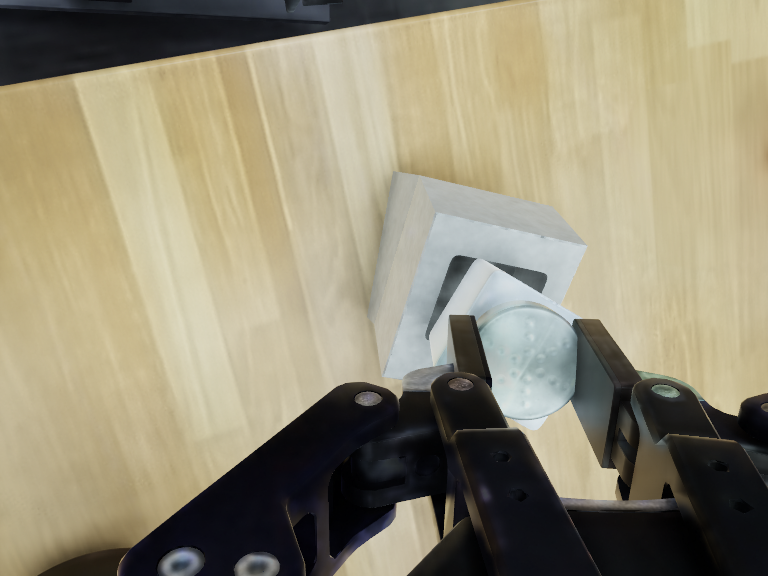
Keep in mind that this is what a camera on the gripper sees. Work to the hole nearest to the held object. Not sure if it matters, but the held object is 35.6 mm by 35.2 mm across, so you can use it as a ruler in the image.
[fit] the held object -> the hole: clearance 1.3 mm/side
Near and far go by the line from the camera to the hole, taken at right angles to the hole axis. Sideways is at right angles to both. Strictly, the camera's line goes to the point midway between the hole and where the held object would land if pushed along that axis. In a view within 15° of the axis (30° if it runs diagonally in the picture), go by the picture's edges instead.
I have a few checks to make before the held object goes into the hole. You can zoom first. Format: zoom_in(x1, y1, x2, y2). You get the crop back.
zoom_in(350, 206, 720, 576)
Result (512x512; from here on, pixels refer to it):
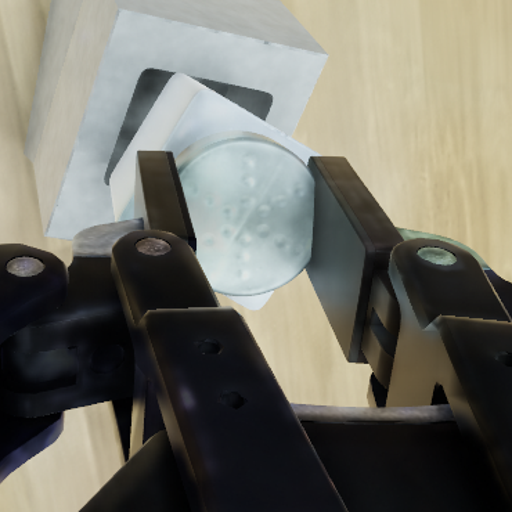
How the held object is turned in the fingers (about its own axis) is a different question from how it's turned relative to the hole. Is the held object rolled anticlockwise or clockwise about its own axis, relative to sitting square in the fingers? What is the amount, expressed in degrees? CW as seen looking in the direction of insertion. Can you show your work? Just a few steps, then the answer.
Across its leading end, its midline runs from (163, 216) to (233, 103)
Square in the fingers, that would run from (195, 226) to (200, 93)
So it's rolled about 29° clockwise
Final answer: Clockwise, 29 degrees
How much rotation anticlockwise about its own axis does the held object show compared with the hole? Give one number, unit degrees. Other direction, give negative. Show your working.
Across its leading end, its midline runs from (163, 216) to (233, 103)
Matched to the hole, that would run from (180, 223) to (216, 96)
So it's rolled about 16° clockwise
Final answer: -16
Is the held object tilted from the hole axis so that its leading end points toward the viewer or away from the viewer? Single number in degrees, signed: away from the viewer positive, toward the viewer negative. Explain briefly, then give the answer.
If it were straight, the held object would be seen about 35° from end-on
It's seen about 12° from end-on
Its tail end leans 35 - 12 = 23° toward the viewer, so its leading end points away from the viewer
Final answer: 23
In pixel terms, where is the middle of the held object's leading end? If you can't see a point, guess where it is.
(198, 160)
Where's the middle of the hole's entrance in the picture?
(187, 140)
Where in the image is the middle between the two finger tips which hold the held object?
(236, 200)
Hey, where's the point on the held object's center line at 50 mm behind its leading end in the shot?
(230, 201)
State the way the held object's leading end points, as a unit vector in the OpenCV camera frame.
[0.04, -0.11, 0.99]
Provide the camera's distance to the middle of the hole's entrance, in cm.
23.8 cm
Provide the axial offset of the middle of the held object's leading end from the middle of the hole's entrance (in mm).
10.4 mm
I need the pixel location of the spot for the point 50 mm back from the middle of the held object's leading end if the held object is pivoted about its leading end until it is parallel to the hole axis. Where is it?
(255, 285)
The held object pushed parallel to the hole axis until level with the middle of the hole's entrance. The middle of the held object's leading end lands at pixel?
(188, 140)
